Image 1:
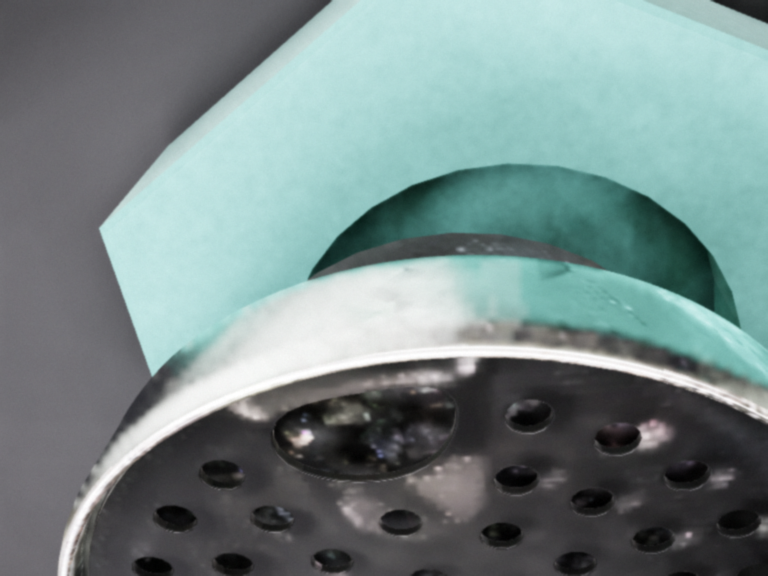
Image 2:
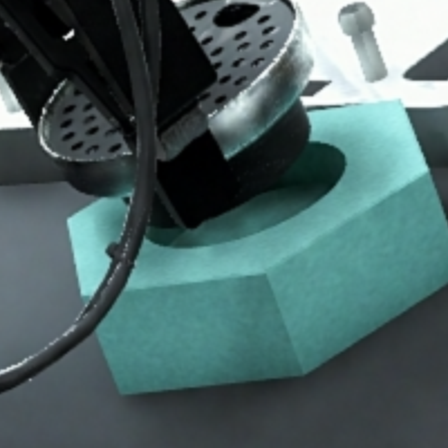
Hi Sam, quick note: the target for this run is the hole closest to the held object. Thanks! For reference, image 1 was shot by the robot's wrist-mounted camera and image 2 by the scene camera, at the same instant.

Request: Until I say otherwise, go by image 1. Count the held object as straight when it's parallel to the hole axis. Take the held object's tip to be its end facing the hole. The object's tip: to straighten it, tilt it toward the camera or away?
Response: Away, by 9.2°.
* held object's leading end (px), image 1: (460, 409)
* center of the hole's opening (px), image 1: (510, 372)
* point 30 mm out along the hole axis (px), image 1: (523, 510)
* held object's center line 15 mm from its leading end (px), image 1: (462, 491)
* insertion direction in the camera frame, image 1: [0.07, -0.47, 0.88]
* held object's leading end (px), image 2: (221, 166)
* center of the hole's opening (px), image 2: (243, 194)
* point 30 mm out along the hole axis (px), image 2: (211, 108)
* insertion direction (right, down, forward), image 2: [0.36, 0.86, 0.37]
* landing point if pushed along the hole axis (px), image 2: (229, 190)
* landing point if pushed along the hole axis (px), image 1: (459, 376)
